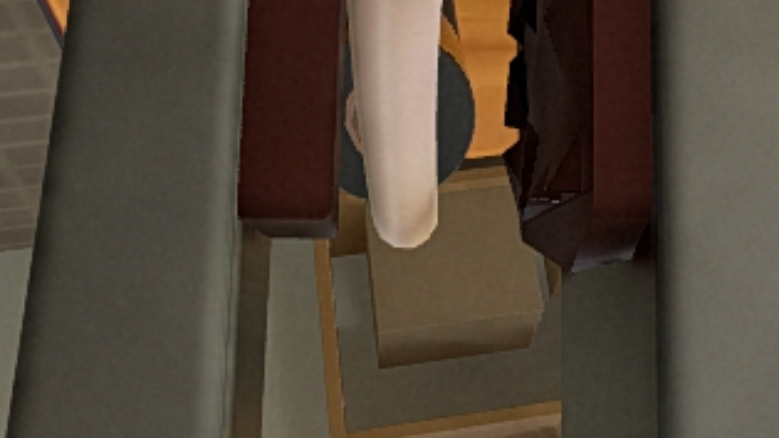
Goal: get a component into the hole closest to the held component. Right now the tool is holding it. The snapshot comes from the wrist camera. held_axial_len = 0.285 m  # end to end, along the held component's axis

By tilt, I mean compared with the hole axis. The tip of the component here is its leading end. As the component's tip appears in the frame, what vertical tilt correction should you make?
Tip tilted up

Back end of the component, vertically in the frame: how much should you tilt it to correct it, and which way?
29°, down

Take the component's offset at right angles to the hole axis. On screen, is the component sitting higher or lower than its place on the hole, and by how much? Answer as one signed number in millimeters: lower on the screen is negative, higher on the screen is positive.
-8.6 mm

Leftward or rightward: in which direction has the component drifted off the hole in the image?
Rightward

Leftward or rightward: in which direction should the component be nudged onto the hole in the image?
Leftward

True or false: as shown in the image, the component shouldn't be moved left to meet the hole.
False
